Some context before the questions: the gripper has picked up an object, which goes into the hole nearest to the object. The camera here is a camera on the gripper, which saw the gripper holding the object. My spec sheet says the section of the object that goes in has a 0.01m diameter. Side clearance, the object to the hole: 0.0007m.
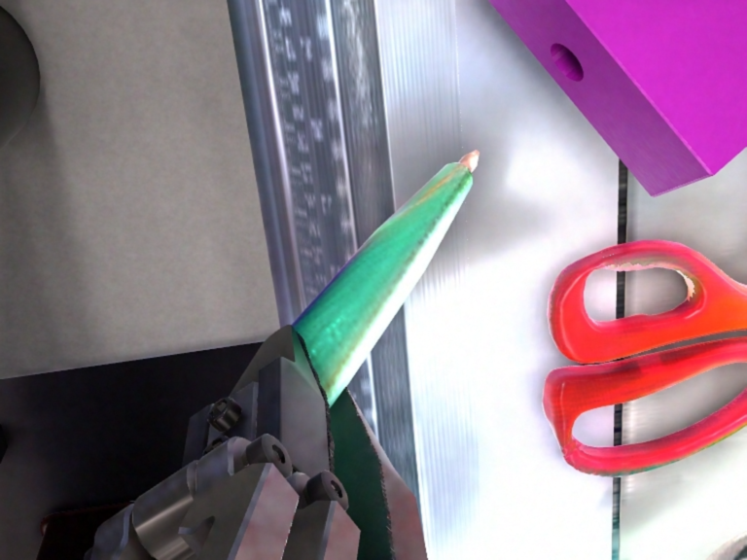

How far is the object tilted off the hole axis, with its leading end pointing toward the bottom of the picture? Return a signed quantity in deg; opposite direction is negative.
-10

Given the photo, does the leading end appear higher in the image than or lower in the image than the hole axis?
lower

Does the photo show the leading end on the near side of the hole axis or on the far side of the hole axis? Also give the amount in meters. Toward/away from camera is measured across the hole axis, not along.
near side, 0.001 m

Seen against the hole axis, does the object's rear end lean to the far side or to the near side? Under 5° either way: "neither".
near side

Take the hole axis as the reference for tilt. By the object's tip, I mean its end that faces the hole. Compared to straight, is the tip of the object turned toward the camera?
No
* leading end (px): (477, 151)
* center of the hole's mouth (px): (566, 62)
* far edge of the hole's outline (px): (559, 69)
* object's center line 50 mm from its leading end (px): (365, 295)
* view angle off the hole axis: 65°
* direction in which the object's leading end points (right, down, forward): [0.55, -0.70, 0.46]
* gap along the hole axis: 0.033 m
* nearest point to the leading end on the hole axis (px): (469, 143)
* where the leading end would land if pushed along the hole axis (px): (574, 70)
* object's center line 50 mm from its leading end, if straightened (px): (321, 281)
